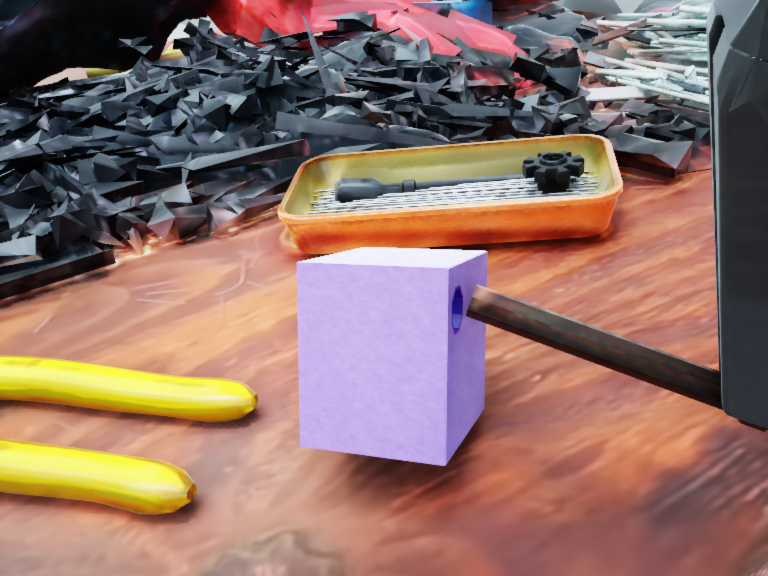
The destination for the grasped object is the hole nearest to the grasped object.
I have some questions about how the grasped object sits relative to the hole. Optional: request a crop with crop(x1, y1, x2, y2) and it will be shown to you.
crop(440, 230, 630, 420)
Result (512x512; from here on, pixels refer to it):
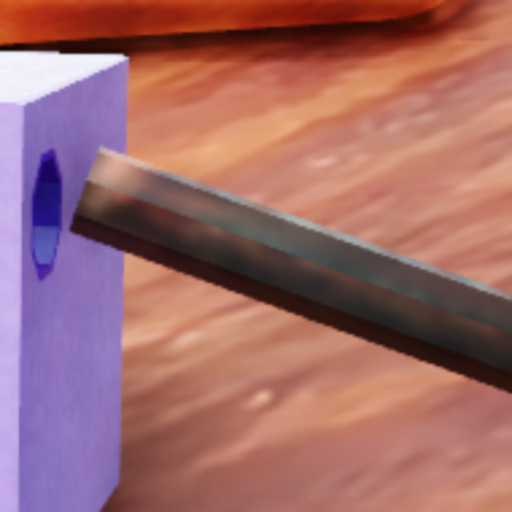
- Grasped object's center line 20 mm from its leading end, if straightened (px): [327, 202]
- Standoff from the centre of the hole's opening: 3.5 mm
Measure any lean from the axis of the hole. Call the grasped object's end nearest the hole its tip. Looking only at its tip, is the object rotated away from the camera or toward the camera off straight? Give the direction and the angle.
Toward the camera, 10.6°
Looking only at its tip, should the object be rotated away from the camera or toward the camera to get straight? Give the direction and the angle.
Away from the camera, 10.6°
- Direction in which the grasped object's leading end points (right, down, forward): [-0.93, -0.34, 0.15]
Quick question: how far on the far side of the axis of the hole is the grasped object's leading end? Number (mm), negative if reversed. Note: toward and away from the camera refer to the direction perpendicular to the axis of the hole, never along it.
-1.7
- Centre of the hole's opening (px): [47, 214]
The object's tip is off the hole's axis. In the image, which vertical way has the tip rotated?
Up
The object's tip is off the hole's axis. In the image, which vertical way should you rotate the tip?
Down
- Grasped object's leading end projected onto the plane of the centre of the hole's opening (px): [43, 186]
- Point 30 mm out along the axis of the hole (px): [411, 236]
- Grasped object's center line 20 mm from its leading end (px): [313, 271]
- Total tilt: 19.7°
